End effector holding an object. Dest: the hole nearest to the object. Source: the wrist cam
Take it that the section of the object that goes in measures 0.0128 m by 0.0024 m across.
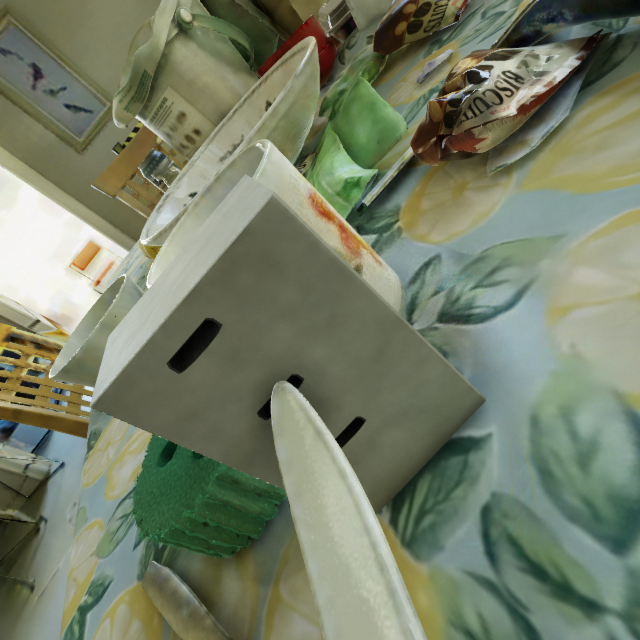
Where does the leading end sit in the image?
[278, 383]
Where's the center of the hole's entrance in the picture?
[280, 397]
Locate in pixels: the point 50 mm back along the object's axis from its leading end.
[352, 572]
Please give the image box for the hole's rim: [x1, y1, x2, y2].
[258, 376, 301, 418]
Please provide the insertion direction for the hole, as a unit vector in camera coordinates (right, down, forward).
[-0.33, -0.42, 0.84]
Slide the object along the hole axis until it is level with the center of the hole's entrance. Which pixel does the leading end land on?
[275, 378]
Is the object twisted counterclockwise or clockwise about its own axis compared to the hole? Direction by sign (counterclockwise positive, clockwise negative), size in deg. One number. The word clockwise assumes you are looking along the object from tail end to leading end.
-6
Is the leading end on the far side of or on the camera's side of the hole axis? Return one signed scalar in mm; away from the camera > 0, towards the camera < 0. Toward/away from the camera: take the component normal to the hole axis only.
-7
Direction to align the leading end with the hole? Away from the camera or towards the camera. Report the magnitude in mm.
away, 7 mm
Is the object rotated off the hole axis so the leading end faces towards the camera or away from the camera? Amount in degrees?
towards, 1°
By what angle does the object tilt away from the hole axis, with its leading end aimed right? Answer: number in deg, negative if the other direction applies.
+1
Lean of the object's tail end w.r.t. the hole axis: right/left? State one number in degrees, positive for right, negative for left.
-1
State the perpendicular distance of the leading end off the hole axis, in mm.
7 mm
